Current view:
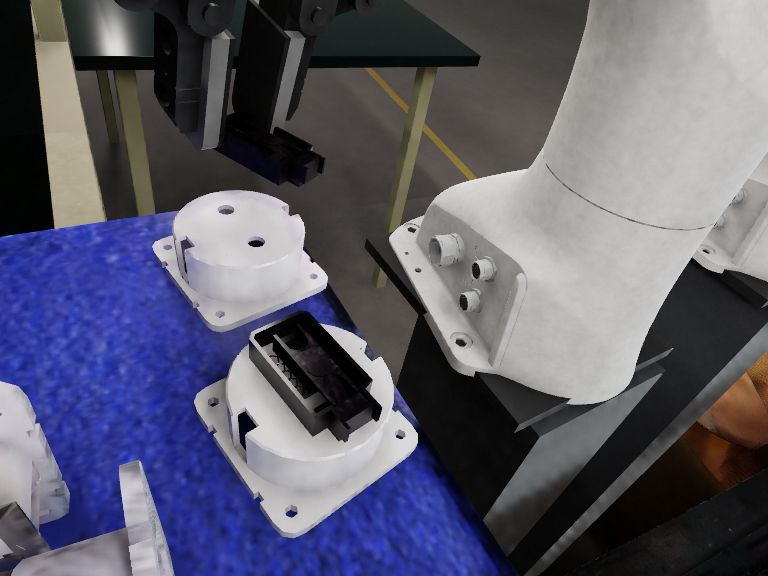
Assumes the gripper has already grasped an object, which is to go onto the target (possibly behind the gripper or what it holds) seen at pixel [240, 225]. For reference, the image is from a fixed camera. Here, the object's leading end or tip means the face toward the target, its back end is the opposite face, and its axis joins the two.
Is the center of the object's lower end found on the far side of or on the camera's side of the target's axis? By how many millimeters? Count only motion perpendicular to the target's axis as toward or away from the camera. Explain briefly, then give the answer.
Leading end at (264, 158), target at (240, 225)
Gap along the axis ≈ 18.0 mm
Pushed straight on, it lands at (263, 205)
Its miss has a component of 20.6 px away from the camera
Scale that way ≈ 1.78 px/mm
Offset = 20.6 / 1.78 = 11.6 mm
Final answer: Far side, 11.6 mm
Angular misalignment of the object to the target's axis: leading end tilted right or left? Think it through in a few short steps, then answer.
Leading end at (264, 158)
10 mm back along its center line: (268, 130)
If it were straight, that would be at (265, 130)
The difference has a component of 2.6 px right
At about 3.33 px/mm, that's 2.6 / 3.33 = 0.8 mm
Its back end leans asin(0.8 / 10) = 5° that way, so its leading end points left
Final answer: Left
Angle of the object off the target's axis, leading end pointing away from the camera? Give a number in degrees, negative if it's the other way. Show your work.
If it were straight, the object would be seen about 60° from end-on
It's seen about 60° from end-on
Its back end leans 60 - 60 = 0°
Final answer: 0
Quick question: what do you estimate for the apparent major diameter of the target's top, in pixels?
133 px
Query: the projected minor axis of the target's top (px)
77 px
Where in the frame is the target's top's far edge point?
(241, 189)
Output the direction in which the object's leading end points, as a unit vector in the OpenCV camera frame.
[-0.25, 0.72, 0.65]
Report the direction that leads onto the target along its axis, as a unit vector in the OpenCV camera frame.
[-0.17, 0.72, 0.67]
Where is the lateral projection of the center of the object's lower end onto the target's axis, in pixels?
(240, 177)
